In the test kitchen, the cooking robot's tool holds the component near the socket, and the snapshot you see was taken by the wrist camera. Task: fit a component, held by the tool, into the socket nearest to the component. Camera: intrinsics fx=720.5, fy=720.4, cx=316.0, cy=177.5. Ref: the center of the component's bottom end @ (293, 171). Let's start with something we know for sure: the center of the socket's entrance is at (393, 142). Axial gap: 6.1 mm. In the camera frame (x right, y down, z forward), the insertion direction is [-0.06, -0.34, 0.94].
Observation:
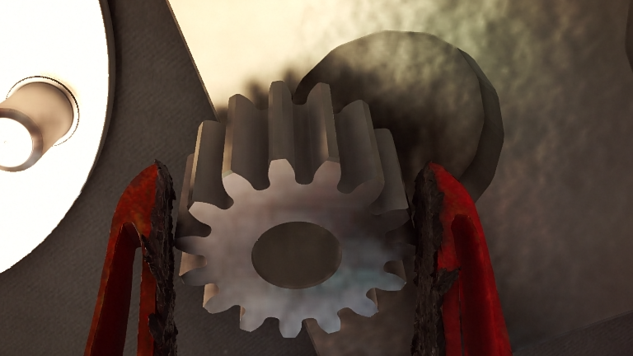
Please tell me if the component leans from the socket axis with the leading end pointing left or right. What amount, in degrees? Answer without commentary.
right, 4.7°
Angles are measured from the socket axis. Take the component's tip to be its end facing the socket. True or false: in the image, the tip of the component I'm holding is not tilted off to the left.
True
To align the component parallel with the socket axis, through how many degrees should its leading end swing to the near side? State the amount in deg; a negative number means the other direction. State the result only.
-15.4
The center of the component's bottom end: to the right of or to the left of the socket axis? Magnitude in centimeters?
left, 2.14 cm
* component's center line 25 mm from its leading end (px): (296, 255)
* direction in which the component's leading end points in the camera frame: [-0.05, -0.59, 0.81]
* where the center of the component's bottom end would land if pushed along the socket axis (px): (292, 162)
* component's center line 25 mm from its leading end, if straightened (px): (297, 221)
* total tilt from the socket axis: 16.1°
